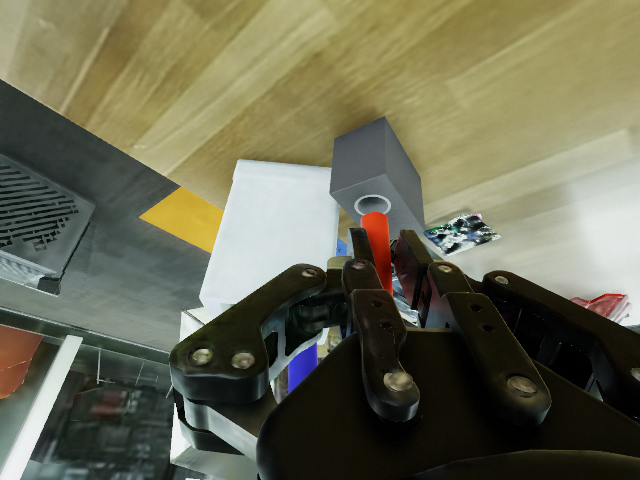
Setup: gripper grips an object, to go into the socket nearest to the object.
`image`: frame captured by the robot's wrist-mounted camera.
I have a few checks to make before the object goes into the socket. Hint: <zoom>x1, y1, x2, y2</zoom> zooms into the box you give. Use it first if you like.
<zoom>320, 160, 440, 280</zoom>
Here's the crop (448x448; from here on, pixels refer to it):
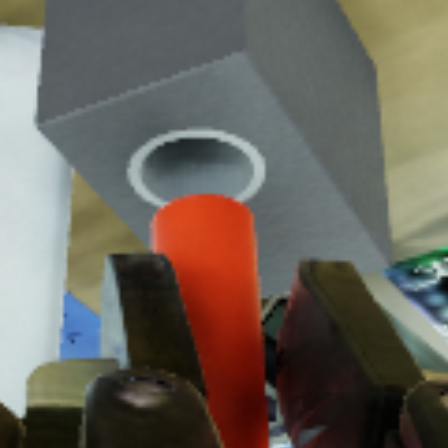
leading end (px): (202, 222)
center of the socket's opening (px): (196, 173)
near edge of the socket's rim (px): (196, 136)
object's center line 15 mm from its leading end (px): (206, 312)
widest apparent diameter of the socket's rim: 114 px
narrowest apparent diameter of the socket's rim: 69 px
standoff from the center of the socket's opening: 6.1 mm
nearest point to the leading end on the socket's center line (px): (196, 207)
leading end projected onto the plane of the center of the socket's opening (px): (202, 188)
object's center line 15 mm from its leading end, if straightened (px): (201, 311)
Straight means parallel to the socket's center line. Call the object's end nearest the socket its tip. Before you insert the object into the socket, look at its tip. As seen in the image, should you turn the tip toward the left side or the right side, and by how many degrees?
The right side, 2.7 degrees
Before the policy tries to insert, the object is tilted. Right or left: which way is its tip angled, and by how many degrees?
Left, 2.7 degrees
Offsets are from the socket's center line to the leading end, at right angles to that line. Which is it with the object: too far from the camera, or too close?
Too far from the camera, 3.6 mm.
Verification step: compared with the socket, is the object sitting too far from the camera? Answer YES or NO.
YES
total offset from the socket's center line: 3.7 mm
